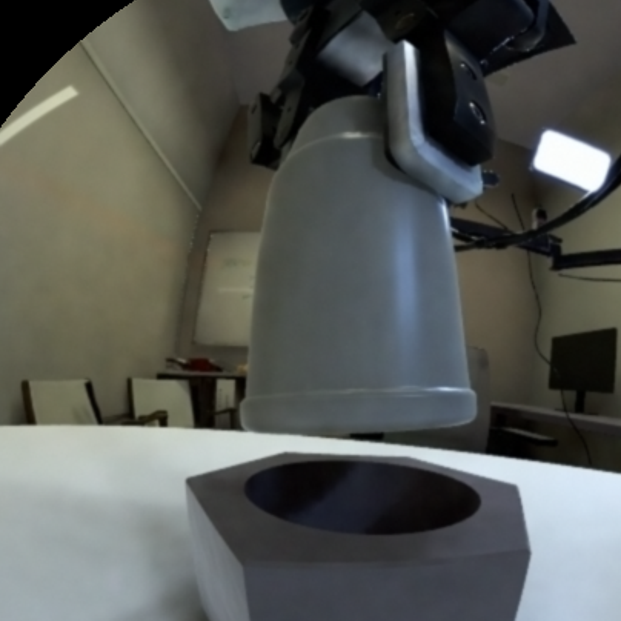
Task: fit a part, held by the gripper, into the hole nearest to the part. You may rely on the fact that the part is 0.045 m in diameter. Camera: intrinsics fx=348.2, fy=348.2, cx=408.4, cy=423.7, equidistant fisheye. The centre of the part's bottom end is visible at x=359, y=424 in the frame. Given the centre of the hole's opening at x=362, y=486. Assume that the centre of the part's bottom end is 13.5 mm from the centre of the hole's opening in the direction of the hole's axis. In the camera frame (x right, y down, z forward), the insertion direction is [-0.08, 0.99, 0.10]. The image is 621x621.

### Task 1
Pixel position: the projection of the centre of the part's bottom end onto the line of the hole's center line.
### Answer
x=366, y=422
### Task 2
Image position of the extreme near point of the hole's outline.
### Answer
x=362, y=534
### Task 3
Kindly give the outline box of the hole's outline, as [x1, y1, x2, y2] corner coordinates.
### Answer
[244, 460, 481, 534]
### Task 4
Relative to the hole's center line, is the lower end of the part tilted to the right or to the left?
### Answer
right
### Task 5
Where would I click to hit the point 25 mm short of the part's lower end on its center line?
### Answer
x=355, y=298
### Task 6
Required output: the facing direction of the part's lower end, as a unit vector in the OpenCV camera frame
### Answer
[0.03, 1.00, 0.06]
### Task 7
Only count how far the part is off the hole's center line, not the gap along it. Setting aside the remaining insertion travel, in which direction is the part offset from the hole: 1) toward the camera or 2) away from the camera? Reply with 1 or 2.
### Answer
1
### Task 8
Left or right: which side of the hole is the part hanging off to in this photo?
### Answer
left
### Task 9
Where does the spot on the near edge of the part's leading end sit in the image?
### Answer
x=355, y=434
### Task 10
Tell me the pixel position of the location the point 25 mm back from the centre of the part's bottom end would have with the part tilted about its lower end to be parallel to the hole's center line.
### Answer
x=369, y=297
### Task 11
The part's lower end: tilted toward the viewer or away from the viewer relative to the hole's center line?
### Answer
toward
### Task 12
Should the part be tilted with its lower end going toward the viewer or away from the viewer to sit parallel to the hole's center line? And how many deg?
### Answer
3 degrees away
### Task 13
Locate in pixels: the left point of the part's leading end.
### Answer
x=248, y=429
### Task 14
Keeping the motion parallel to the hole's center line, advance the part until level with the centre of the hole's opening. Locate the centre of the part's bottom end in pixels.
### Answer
x=355, y=491
